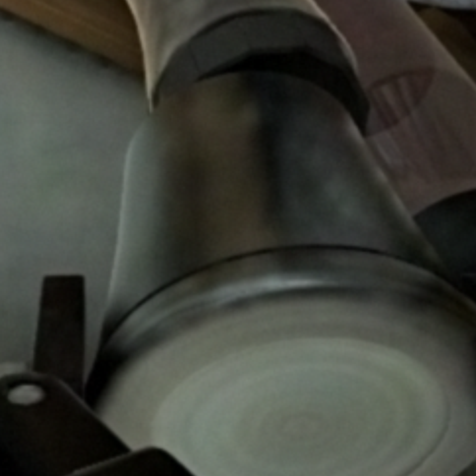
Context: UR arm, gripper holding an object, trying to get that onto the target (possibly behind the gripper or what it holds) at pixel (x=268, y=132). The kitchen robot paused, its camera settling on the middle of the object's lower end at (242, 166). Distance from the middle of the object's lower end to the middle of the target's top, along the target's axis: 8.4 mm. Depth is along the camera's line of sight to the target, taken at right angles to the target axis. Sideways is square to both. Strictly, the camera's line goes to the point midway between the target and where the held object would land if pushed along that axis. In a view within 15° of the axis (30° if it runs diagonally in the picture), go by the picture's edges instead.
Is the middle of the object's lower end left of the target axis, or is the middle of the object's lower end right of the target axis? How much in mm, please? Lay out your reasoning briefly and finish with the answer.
Leading end at (242, 166), target at (268, 132)
Gap along the axis ≈ 8.4 mm
Pushed straight on, it lands at (233, 141)
Its miss has a component of 36.0 px left
Scale that way ≈ 4.78 px/mm
Offset = 36.0 / 4.78 = 7.5 mm
So: left, 7.5 mm
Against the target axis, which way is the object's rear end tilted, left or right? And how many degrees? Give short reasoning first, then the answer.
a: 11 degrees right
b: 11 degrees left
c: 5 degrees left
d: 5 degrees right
Leading end at (242, 166)
50 mm back along its center line: (285, 370)
If it were straight, that would be at (313, 363)
The difference has a component of 28.8 px left
At about 6.26 px/mm, that's 28.8 / 6.26 = 4.6 mm
Its rear end leans asin(4.6 / 50) = 5° that way, so its leading end points right
So: c
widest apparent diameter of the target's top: 207 px
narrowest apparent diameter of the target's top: 156 px
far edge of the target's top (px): (294, 202)
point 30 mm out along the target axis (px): (309, 230)
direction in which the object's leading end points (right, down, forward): [-0.03, -0.60, 0.80]
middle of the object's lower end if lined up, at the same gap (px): (278, 157)
